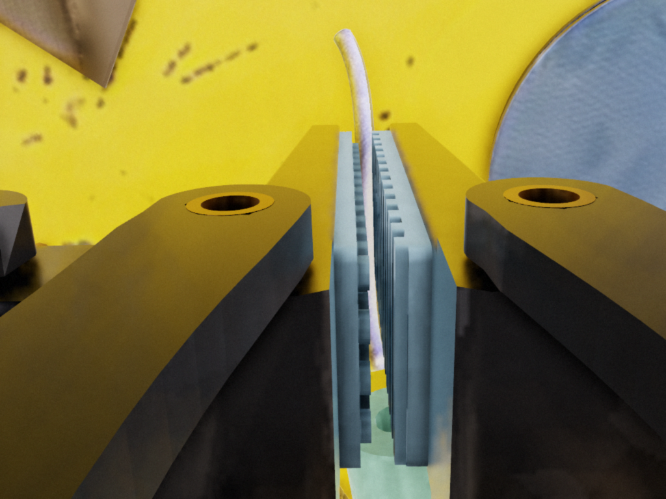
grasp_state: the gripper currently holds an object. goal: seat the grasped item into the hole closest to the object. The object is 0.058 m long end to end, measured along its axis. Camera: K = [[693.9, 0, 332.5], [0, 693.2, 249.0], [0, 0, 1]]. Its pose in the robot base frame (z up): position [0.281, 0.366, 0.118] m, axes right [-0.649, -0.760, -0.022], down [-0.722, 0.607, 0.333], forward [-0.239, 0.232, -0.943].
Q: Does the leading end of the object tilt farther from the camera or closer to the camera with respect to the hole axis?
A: Closer
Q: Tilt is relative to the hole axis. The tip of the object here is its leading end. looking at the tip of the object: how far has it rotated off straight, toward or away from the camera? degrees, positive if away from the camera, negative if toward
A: -25.8°
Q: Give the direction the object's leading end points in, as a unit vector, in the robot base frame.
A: [-0.73, 0.53, 0.44]
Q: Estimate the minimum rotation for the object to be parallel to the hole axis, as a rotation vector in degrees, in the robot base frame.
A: [-13, -22, 4]
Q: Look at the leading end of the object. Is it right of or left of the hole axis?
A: Left
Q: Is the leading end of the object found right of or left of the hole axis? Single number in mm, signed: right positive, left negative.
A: -3
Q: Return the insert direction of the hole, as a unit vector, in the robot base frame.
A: [-0.86, 0.51, 0.00]
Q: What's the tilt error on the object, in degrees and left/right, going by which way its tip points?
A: 5.0° left
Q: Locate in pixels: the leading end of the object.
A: (378, 371)
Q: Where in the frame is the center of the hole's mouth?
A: (401, 417)
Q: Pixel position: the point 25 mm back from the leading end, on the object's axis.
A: (367, 219)
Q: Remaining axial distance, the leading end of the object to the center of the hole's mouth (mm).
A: 9 mm
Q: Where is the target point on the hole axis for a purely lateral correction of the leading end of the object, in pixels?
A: (394, 368)
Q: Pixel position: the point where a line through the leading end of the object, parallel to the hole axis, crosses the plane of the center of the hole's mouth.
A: (386, 419)
